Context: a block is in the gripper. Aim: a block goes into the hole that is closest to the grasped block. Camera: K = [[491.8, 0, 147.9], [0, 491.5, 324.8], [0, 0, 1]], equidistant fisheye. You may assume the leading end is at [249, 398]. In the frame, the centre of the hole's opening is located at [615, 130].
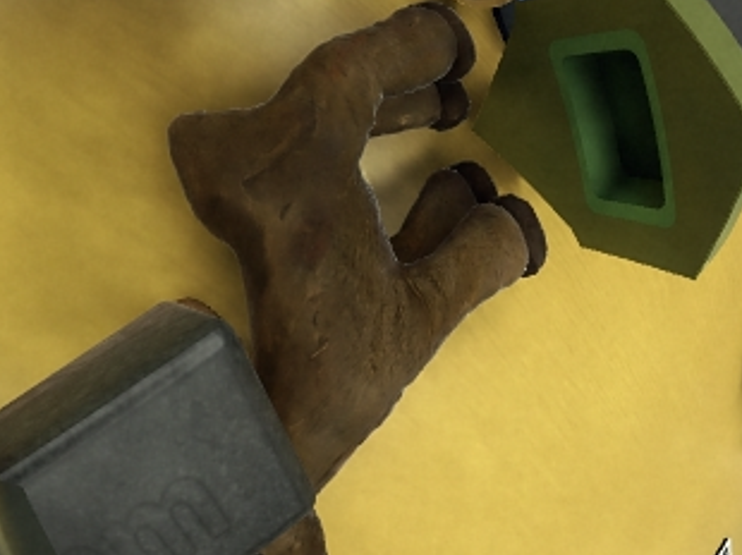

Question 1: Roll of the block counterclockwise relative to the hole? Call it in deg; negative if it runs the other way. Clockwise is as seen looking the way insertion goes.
0
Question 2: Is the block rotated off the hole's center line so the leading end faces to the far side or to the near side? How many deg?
11° to the far side
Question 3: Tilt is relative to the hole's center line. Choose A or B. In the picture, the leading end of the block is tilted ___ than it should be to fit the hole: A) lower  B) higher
B
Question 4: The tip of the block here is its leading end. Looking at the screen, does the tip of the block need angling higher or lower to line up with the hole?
Lower
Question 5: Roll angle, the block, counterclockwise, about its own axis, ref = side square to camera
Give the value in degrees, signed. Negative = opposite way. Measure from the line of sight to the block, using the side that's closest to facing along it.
-32
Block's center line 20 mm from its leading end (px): [172, 454]
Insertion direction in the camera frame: [0.89, -0.46, -0.06]
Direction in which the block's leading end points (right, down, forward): [0.82, -0.55, 0.16]
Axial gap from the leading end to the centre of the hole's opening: 150.7 mm
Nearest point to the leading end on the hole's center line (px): [224, 352]
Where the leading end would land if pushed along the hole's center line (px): [638, 157]
